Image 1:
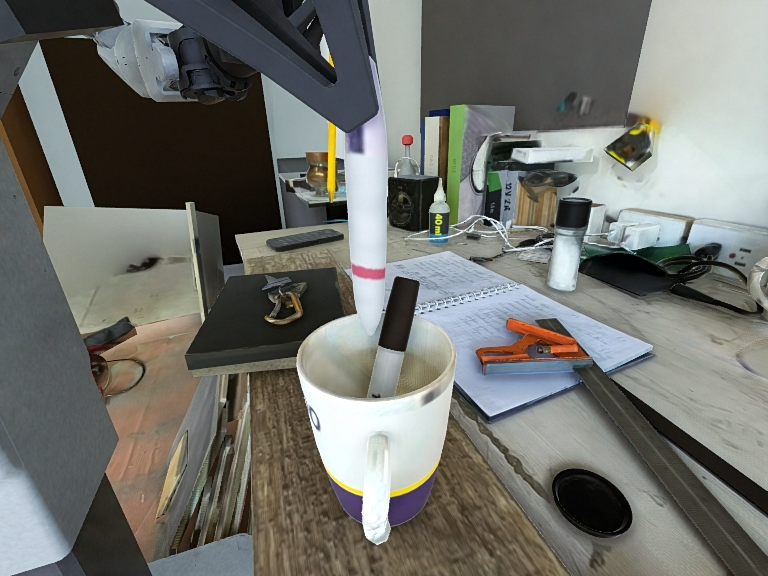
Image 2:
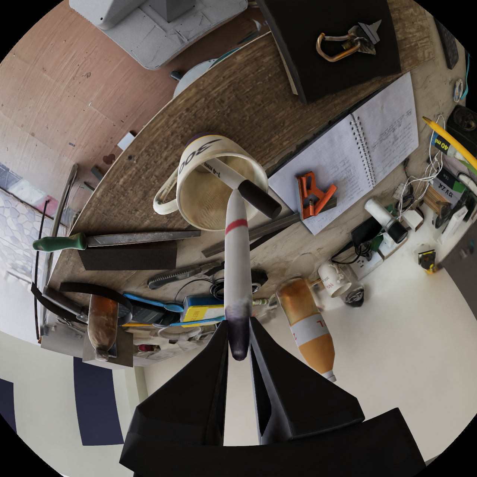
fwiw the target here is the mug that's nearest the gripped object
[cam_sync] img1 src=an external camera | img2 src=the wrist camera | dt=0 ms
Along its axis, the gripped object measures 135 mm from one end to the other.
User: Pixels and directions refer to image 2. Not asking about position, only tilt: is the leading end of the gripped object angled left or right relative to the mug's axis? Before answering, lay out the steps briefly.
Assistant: Leading end at (235,188)
50 mm back along its center line: (236,233)
If it were straight, that would be at (255,226)
The difference has a component of 20.1 px left
At about 1.41 px/mm, that's 20.1 / 1.41 = 14.3 mm
Its rear end leans asin(14.3 / 50) = 17° that way, so its leading end points right
=> Right
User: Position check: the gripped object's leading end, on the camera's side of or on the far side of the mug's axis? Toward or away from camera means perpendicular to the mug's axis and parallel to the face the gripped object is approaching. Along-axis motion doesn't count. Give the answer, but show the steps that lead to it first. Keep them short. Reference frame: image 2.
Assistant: Image 2: leading end at (235,188), mug at (223,196)
Image 1: leading end at (370,335), mug at (376,349)
Let g be the gap along the axis, d the offset away from image 2's camera, and s the offset to the right in image 2
s ≈ 12.4 mm
In image 2 it looks -2.0 mm out along the axis: 0.6 g + 0.8 d - 0.04 s = -2.0
In image 1 it looks 7.9 mm out along the axis: 0.84 g + 0.01 d + 0.54 s = 7.9
Solving: g = 1.5 mm, d = -3.0 mm
=> Camera's side
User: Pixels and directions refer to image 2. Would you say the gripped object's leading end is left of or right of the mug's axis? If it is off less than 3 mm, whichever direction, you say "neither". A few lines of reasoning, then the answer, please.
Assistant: Leading end at (235,188), mug at (223,196)
Gap along the axis ≈ 1.4 mm
Pushed straight in, it lands at (235,188)
Its miss has a component of 14.0 px right
Scale that way ≈ 1.12 px/mm
Offset = 14.0 / 1.12 = 12.5 mm
=> Right
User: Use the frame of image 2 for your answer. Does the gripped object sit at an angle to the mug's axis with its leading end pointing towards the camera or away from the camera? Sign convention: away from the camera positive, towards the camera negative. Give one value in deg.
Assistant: -1
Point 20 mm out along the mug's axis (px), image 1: (374,316)
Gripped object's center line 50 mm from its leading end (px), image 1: (368,264)
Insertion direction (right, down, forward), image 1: [0.03, 0.92, 0.39]
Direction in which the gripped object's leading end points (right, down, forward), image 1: [-0.01, 0.77, 0.64]
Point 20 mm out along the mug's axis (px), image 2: (229,209)
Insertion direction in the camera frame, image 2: [-0.29, -0.70, 0.65]
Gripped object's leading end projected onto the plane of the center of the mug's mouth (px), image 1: (370,337)
